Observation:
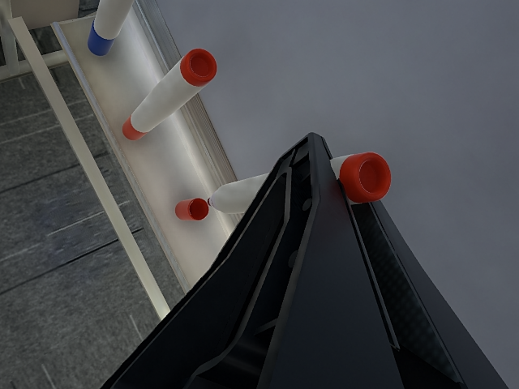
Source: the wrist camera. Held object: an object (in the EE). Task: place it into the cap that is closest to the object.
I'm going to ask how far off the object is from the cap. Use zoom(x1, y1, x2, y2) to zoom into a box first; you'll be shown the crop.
zoom(140, 150, 260, 270)
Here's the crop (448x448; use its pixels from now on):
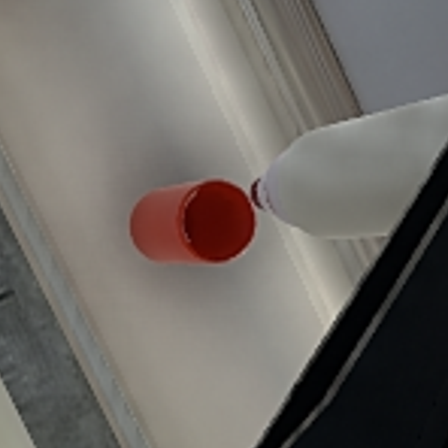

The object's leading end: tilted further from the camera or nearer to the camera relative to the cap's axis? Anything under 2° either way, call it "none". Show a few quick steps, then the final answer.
If it were straight, the object would be seen about 20° from end-on
It's seen about 20° from end-on
Its back end leans 20 - 20 = 0°
Final answer: none

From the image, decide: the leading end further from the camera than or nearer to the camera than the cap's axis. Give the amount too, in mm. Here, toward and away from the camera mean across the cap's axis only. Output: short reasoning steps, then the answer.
Leading end at x=256, y=194, cap at x=217, y=221
Gap along the axis ≈ 30.3 mm
Pushed straight in, it lands at x=173, y=203
Its miss has a component of 42.4 px nearer to the camera
Scale that way ≈ 7.64 px/mm
Offset = 42.4 / 7.64 = 5.5 mm
Final answer: nearer, 5.5 mm

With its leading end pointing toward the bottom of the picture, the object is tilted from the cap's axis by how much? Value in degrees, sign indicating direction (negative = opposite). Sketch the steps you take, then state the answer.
Leading end at x=256, y=194
30 mm back along its center line: x=369, y=176
If it were straight, that would be at x=370, y=182
The difference has a component of 5.6 px toward the top of the picture
At about 10.99 px/mm, that's 5.6 / 10.99 = 0.5 mm
Its back end leans asin(0.5 / 30) = 1° that way, so its leading end points toward the bottom of the picture
Final answer: 1

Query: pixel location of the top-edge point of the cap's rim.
x=214, y=186

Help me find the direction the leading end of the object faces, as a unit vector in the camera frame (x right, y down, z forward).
[-0.45, 0.07, 0.89]

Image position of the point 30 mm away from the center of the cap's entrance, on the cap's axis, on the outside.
x=305, y=215
